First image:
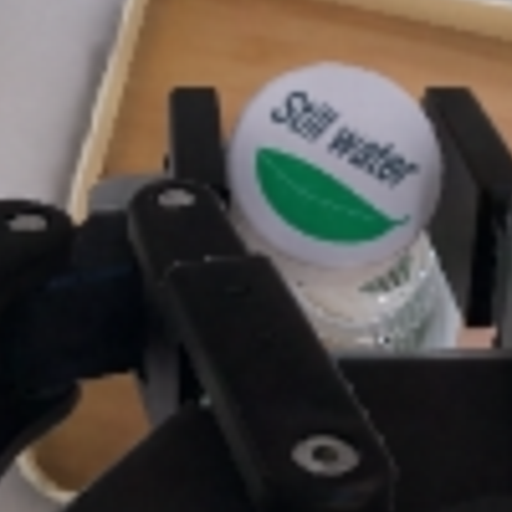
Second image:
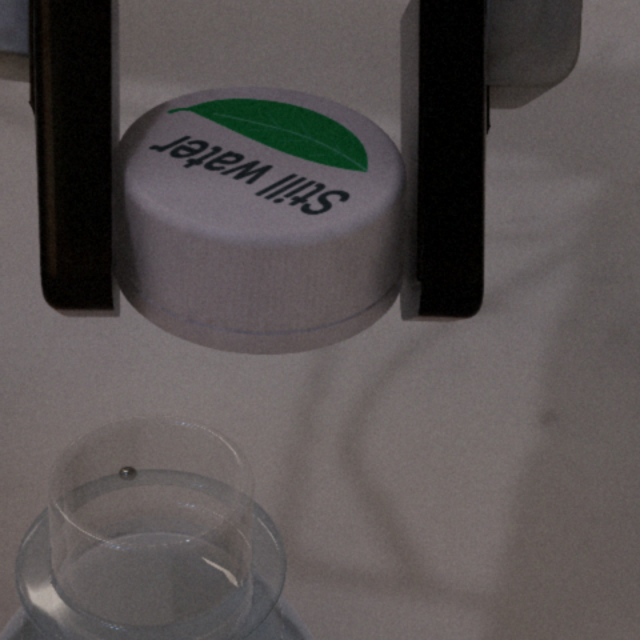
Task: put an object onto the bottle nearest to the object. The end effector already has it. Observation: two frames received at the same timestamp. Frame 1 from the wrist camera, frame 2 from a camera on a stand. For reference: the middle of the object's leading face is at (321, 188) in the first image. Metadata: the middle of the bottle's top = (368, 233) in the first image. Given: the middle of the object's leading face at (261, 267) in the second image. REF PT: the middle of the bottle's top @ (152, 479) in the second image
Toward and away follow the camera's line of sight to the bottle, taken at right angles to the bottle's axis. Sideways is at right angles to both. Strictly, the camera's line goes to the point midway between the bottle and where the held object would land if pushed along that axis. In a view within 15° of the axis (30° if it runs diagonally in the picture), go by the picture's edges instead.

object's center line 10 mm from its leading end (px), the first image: (330, 172)
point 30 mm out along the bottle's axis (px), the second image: (149, 296)
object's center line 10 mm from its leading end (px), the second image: (262, 196)
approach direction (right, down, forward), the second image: [-0.19, 0.72, 0.66]
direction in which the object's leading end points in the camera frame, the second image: [-0.17, 0.74, 0.65]
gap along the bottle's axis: 34.1 mm
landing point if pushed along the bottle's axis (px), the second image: (253, 473)
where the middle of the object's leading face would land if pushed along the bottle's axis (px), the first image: (298, 239)
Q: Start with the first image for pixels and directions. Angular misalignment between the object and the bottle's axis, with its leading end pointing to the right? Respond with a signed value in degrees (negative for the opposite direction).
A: -1
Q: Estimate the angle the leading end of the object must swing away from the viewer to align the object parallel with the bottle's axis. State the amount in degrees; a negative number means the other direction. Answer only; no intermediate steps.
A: -1
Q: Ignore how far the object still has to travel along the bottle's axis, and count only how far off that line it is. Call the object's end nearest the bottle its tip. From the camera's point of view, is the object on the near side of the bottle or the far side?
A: The near side.
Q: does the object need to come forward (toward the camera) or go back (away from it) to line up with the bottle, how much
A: back, 7.2 mm
